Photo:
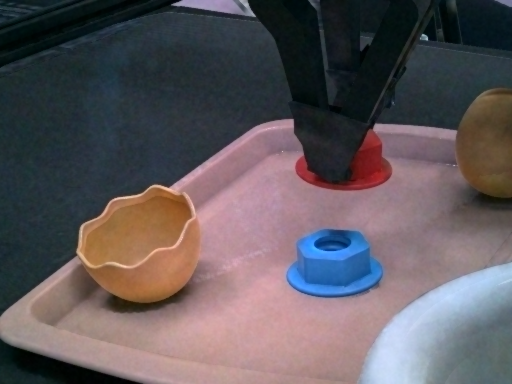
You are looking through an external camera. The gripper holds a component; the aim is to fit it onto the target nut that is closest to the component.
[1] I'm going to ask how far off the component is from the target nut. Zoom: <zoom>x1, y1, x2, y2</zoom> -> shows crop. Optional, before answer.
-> <zoom>250, 140, 410, 300</zoom>
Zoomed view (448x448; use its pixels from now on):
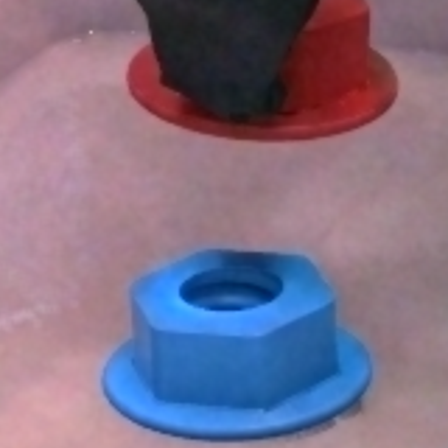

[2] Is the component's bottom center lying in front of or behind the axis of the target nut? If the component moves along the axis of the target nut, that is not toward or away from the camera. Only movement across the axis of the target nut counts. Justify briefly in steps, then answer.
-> Bottom at [261, 88], target nut at [231, 288]
Gap along the axis ≈ 21.8 mm
Pushed straight on, it lands at [271, 245]
Its miss has a component of 40.3 px away from the viewer
Scale that way ≈ 3.3 px/mm
Offset = 40.3 / 3.3 = 12.2 mm
Answer: behind

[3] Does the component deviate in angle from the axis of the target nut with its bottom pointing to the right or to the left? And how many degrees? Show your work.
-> Bottom at [261, 88]
10 mm back along its center line: [265, 15]
If it were straight, that would be at [257, 15]
The difference has a component of 7.4 px to the right
At about 7.99 px/mm, that's 7.4 / 7.99 = 0.9 mm
Its top leans asin(0.9 / 10) = 5° that way, so its bottom points to the left
Answer: left, 5°

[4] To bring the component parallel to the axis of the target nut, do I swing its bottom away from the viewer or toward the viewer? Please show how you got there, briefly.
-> If it were straight, the component would be seen about 68° from end-on
It's seen about 66° from end-on
Its top leans 68 - 66 = 2° toward the viewer, so its bottom points away from the viewer
Answer: toward
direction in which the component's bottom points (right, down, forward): [-0.01, 0.91, 0.42]
